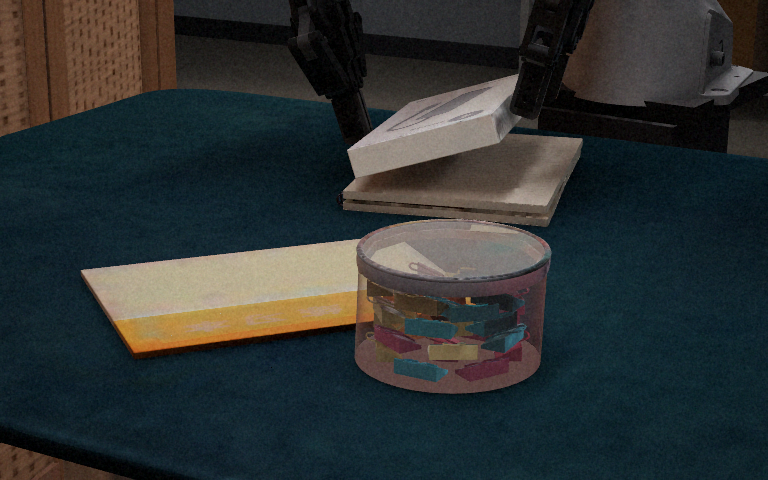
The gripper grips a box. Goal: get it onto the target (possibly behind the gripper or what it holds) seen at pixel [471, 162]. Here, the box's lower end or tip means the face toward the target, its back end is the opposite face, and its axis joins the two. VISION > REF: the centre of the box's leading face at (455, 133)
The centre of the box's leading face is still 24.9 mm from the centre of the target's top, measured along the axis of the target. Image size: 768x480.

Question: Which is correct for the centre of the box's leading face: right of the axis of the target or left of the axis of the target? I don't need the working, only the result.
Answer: left
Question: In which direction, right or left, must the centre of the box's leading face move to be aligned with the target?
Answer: right
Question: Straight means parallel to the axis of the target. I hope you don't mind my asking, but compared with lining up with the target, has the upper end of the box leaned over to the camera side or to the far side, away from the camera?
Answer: Far side
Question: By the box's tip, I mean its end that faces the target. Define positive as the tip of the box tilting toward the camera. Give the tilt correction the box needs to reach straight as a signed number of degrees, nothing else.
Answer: -5
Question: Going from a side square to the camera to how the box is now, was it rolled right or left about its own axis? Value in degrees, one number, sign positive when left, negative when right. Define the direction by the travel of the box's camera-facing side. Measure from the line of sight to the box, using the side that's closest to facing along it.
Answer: 15
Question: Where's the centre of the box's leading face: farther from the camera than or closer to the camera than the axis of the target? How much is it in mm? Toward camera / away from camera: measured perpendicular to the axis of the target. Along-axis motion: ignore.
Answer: Can't tell exactly from this view: somewhere between 16.0 mm closer and 2.0 mm closer. I'd look again from closer, or from another side.
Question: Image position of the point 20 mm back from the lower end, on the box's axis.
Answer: (447, 108)
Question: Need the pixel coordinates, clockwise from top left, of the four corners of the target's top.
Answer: (342, 190), (410, 126), (583, 138), (547, 206)
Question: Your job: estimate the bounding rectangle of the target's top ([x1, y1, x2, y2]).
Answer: [342, 126, 583, 206]
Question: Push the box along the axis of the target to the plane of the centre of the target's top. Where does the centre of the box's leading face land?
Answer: (454, 164)
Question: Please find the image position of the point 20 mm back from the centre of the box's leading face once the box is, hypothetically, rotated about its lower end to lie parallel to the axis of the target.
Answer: (455, 108)
